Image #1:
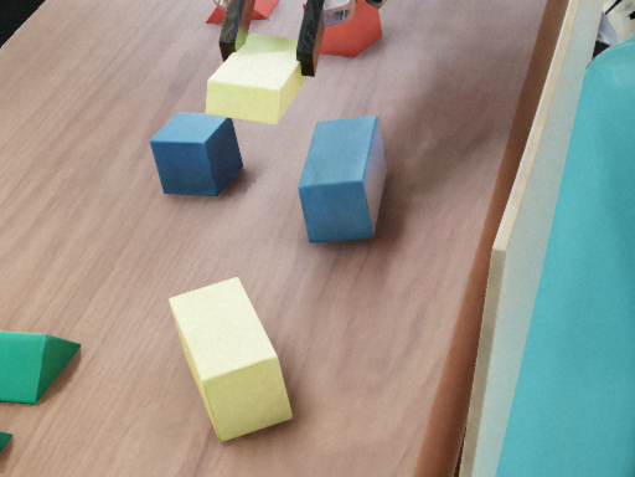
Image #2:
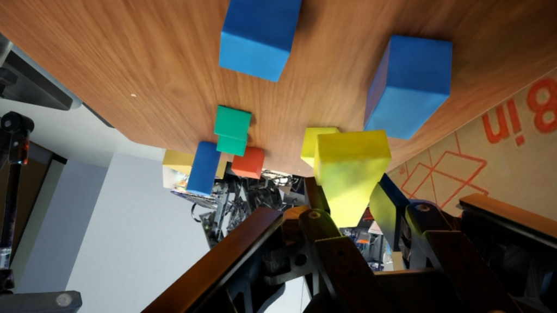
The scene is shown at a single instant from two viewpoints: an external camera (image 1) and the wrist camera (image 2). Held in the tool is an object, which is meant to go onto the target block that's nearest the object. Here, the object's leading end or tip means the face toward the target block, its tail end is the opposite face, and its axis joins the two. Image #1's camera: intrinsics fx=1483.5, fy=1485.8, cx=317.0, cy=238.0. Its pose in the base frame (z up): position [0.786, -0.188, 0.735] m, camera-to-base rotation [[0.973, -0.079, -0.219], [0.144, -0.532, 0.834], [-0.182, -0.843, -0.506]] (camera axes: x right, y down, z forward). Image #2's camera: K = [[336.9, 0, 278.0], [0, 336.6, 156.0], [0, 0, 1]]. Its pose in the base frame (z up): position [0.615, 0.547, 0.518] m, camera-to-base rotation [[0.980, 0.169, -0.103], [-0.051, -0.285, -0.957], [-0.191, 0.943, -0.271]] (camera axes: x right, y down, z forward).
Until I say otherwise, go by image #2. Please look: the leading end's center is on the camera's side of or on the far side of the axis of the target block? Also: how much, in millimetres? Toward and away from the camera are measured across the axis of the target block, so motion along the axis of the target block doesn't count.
5.4 mm to the far side

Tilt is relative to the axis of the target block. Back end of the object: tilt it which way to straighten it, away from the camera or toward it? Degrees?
Away from the camera, 10.5°

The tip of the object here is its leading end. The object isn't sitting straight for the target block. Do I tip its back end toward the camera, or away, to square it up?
Away

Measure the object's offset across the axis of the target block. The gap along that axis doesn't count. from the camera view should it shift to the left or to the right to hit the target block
to the right

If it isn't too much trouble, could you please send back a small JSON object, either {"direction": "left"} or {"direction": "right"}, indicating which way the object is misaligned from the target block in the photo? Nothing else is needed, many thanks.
{"direction": "left"}

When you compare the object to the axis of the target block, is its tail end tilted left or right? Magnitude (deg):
16.5° right

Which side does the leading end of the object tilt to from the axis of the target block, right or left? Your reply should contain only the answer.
Left

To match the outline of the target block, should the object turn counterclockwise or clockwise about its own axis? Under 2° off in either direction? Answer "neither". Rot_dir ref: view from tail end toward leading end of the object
neither
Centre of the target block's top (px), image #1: (338, 149)
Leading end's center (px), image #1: (261, 92)
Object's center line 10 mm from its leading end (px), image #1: (263, 69)
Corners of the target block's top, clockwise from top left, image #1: (316, 120), (378, 114), (363, 180), (295, 186)
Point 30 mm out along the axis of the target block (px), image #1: (326, 88)
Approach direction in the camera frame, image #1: [0.18, 0.84, 0.51]
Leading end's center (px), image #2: (338, 177)
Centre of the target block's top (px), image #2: (398, 117)
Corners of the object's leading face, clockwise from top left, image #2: (316, 133), (385, 128), (353, 205), (308, 208)
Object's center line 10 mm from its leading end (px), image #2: (341, 194)
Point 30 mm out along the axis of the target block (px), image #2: (393, 171)
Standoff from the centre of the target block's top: 35.6 mm
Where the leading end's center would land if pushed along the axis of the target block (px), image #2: (347, 117)
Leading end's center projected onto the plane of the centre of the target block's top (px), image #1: (277, 165)

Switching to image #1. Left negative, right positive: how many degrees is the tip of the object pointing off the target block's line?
-17.4°
